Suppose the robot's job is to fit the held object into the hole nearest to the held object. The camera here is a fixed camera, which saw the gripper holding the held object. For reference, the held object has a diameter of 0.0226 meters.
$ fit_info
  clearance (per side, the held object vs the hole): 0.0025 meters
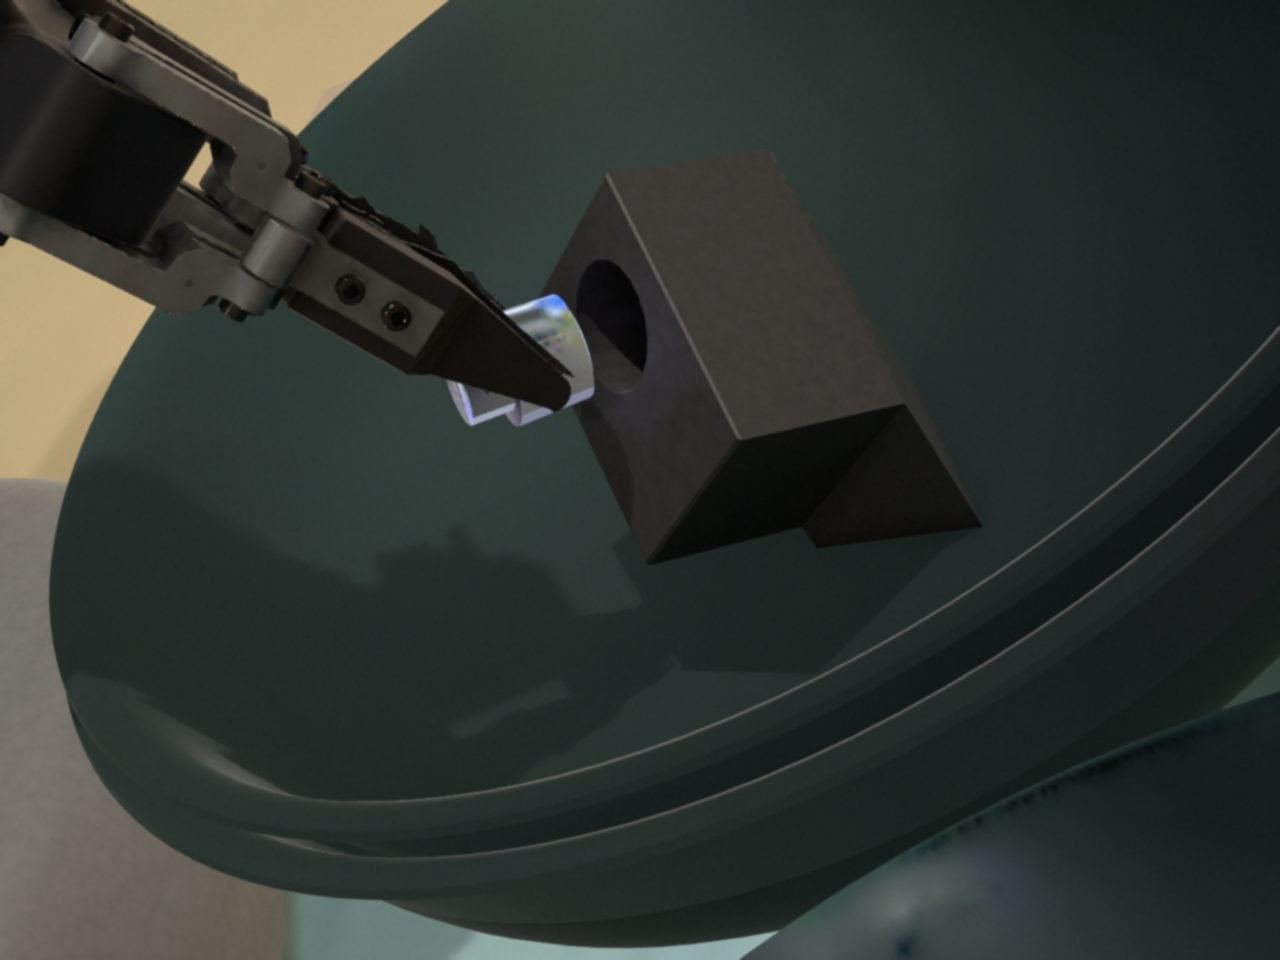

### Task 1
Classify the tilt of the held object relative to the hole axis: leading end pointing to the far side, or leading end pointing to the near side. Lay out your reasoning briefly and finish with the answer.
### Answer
If it were straight, the held object would be seen about 61° from end-on
It's seen about 76° from end-on
Its tail end leans 76 - 61 = 15° to the far side, so its leading end points to the near side
=> near side
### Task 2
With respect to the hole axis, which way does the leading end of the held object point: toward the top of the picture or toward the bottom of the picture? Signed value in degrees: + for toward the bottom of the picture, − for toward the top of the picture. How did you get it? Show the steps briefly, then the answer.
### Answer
Leading end at (576, 344)
20 mm back along its center line: (484, 377)
If it were straight, that would be at (488, 361)
The difference has a component of 15.8 px toward the bottom of the picture
At about 5.05 px/mm, that's 15.8 / 5.05 = 3.1 mm
Its tail end leans asin(3.1 / 20) = 9° that way, so its leading end points toward the top of the picture
=> -9
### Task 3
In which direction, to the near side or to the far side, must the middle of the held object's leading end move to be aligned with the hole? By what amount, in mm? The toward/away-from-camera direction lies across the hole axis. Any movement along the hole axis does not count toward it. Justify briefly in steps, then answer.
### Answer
Leading end at (576, 344), hole at (610, 326)
Gap along the axis ≈ 8.6 mm
Pushed straight in, it lands at (612, 337)
Its miss has a component of 0.5 px to the far side
Scale that way ≈ 2.44 px/mm
Offset = 0.5 / 2.44 = 0.2 mm
=> 0.2 mm to the near side
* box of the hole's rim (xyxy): [576, 259, 647, 393]
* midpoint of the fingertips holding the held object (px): (556, 380)
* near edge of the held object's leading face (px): (590, 344)
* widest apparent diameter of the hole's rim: 135 px
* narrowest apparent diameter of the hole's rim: 67 px
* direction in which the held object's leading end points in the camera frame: [0.90, -0.35, 0.25]
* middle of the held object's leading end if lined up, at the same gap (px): (574, 333)
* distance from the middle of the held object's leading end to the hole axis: 2.2 mm
